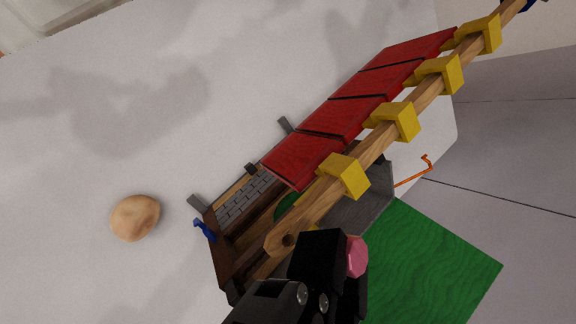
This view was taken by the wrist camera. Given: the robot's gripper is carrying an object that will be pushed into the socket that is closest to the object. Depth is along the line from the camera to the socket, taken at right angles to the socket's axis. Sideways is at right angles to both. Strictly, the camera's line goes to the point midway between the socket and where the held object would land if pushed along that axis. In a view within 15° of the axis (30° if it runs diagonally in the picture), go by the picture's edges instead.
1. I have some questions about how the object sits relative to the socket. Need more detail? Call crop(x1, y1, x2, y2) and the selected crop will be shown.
crop(240, 180, 340, 280)
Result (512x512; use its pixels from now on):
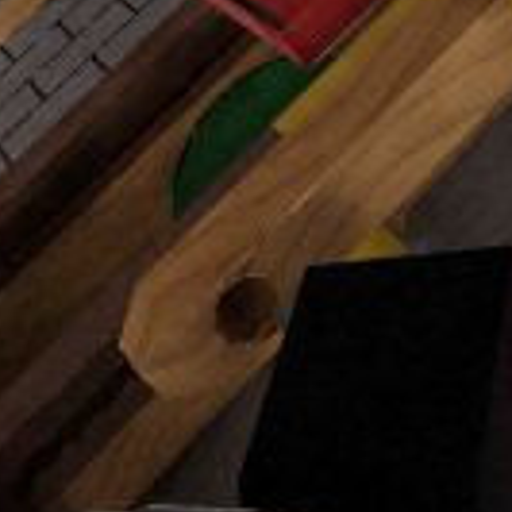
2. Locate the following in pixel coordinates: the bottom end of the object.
(282, 318)
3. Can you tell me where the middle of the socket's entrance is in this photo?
(247, 308)
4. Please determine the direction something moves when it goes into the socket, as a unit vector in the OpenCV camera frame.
[-0.44, -0.19, 0.88]
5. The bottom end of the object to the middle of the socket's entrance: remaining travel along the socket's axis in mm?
4.2 mm
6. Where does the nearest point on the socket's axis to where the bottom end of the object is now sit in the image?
(268, 332)
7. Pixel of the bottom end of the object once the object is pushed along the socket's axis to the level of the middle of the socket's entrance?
(261, 294)
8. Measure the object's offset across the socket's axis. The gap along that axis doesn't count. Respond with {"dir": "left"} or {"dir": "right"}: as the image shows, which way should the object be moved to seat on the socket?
{"dir": "left"}
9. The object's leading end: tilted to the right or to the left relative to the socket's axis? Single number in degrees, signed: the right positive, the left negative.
-24
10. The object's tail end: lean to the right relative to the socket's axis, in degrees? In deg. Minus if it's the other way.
24
